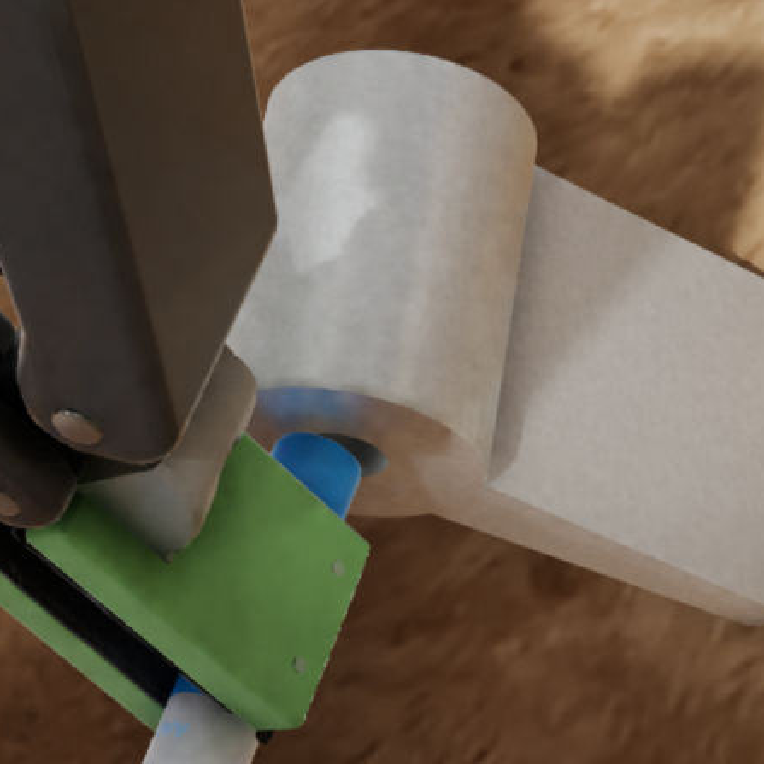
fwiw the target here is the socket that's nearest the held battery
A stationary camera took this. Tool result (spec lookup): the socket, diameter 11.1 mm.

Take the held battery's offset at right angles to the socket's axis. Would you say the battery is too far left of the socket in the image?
Yes
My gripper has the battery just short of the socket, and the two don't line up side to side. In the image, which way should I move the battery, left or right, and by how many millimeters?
Right, 2.1 mm
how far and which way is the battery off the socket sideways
2.1 mm left
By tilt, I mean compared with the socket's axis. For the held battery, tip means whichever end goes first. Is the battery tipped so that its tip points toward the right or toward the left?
Its tip points toward the right.
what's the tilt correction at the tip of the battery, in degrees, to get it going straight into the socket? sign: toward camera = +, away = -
+5.5°
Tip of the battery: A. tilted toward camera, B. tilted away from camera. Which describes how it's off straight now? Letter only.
B
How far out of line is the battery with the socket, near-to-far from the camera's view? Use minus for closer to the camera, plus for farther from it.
-3.9 mm
